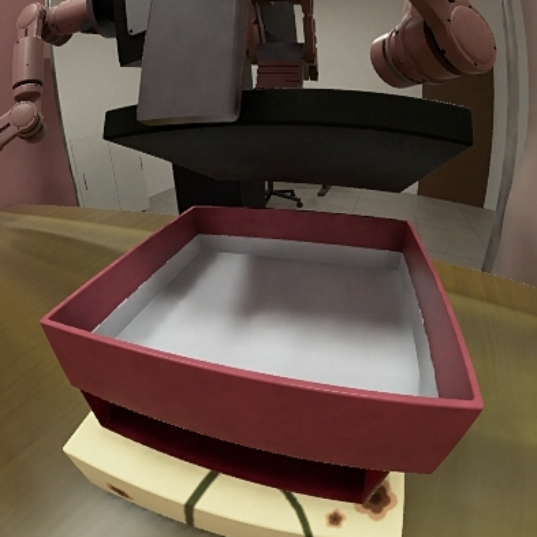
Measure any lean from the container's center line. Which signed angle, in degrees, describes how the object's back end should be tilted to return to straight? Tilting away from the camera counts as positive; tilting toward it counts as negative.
-20°
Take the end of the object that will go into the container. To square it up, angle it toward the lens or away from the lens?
Away from the lens
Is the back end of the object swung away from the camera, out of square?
Yes
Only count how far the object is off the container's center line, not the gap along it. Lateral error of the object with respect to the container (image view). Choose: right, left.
Right
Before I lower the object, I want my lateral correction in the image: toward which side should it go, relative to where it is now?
The left.
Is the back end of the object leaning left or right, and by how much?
Right, 5°
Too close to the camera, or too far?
Too far.
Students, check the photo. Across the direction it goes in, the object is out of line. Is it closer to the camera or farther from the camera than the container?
Farther
